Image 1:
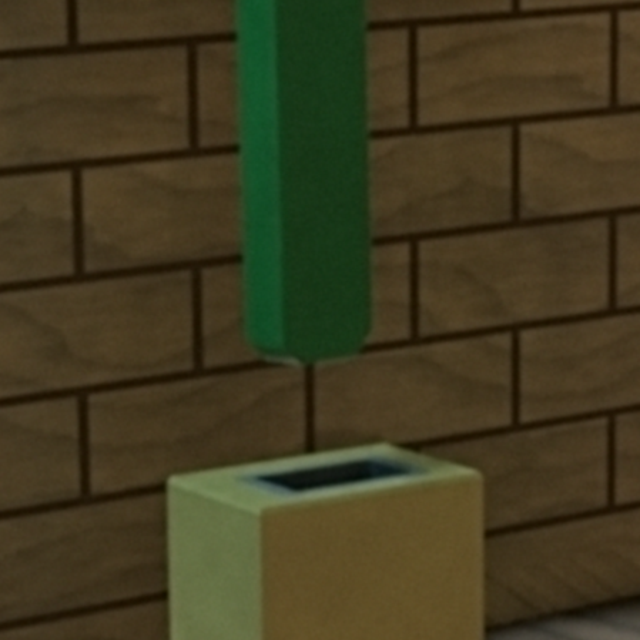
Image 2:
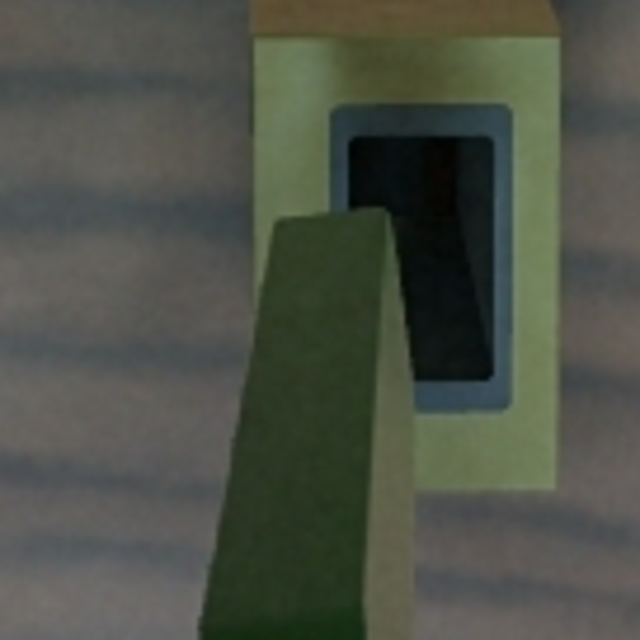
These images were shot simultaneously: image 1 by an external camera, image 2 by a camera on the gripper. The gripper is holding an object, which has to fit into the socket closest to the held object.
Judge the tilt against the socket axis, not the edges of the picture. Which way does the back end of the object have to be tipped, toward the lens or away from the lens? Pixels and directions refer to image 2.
Away from the lens
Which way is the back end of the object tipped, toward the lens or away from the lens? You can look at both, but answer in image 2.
Toward the lens
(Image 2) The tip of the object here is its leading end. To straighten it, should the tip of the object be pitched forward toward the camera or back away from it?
The tip should be pitched forward toward the camera.
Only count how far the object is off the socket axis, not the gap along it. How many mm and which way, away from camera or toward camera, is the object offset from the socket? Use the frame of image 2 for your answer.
0.9 mm toward the camera.
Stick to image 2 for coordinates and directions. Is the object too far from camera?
No
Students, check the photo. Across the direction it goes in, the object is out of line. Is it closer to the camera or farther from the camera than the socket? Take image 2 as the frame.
Closer
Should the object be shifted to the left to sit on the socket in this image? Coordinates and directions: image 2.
No
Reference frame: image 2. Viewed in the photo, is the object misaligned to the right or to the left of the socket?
Left
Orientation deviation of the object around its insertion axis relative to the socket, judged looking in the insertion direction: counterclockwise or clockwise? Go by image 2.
counterclockwise
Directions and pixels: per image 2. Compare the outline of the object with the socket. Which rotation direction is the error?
Counterclockwise
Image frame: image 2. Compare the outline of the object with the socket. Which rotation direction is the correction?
Clockwise
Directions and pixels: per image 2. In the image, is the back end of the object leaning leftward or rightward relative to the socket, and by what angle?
Leftward, 3°
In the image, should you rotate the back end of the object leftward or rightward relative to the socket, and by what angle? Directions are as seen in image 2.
Rightward, 3°
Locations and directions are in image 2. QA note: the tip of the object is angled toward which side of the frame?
Right
